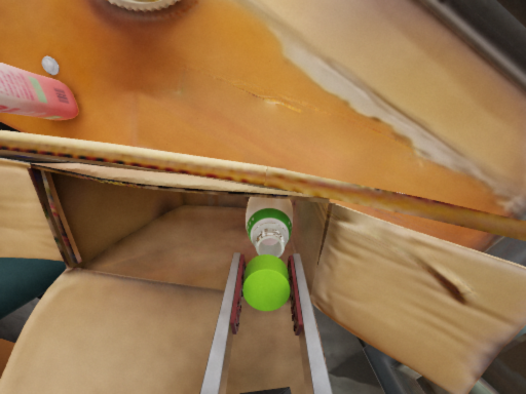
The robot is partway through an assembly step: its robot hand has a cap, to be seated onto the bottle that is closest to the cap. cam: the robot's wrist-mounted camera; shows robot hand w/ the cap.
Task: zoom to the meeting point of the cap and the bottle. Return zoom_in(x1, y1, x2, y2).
zoom_in(200, 190, 310, 300)
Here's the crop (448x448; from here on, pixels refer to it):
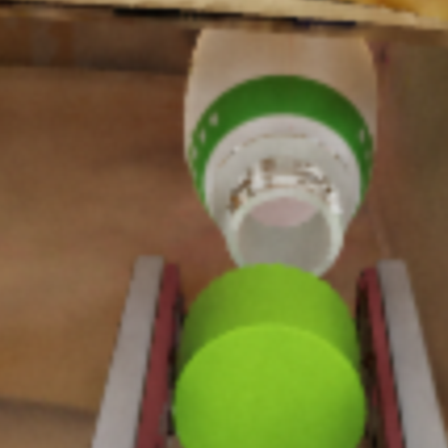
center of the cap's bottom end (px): [269, 344]
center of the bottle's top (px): [284, 238]
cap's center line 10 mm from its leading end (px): [269, 384]
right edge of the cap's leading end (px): [357, 343]
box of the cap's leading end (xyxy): [181, 262, 357, 421]
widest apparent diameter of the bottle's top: 115 px
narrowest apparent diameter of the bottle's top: 97 px
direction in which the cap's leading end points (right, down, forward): [0.02, -0.17, 0.99]
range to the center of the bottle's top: 14.5 cm
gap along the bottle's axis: 26.4 mm
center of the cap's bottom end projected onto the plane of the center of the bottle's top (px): [268, 251]
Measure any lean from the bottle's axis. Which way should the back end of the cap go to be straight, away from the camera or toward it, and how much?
Away from the camera, 8 degrees.
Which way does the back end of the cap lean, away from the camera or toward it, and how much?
Toward the camera, 8 degrees.
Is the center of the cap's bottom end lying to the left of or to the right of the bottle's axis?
left
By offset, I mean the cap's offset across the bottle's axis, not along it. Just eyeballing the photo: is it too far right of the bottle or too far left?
It's too far left.
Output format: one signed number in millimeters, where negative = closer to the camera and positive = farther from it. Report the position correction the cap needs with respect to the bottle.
-3.1
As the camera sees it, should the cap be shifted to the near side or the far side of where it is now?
the near side
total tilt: 8°
